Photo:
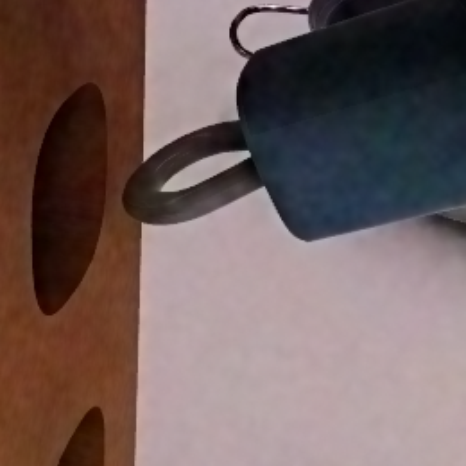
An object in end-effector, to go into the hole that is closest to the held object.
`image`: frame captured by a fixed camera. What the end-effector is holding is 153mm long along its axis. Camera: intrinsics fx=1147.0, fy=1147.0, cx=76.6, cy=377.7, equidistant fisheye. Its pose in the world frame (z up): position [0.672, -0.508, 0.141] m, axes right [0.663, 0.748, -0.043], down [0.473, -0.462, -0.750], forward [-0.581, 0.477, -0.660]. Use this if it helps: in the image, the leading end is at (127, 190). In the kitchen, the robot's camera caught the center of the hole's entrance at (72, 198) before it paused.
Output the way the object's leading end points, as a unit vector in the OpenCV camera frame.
[-0.83, 0.17, 0.52]
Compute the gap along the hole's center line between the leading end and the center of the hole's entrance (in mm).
2
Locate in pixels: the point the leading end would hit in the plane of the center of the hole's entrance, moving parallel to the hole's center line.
(100, 186)
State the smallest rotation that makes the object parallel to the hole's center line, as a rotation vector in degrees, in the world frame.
[-12, 23, -1]
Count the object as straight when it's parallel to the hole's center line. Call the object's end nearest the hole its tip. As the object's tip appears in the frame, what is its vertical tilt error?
Tip tilted down
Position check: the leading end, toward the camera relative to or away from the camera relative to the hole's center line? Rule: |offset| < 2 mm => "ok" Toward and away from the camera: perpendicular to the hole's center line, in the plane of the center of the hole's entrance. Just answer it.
Away
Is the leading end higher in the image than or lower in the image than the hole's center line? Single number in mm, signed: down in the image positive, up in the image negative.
-1
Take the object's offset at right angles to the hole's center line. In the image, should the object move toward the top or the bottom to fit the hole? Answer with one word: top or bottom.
bottom
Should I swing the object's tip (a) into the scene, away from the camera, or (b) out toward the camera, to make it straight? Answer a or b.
b
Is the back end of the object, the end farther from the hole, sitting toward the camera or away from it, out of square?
Toward the camera
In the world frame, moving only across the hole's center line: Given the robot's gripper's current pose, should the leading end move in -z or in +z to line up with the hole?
+z
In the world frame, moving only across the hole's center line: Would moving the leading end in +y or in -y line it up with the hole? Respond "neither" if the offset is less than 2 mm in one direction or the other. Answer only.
-y
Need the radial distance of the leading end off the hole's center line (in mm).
6
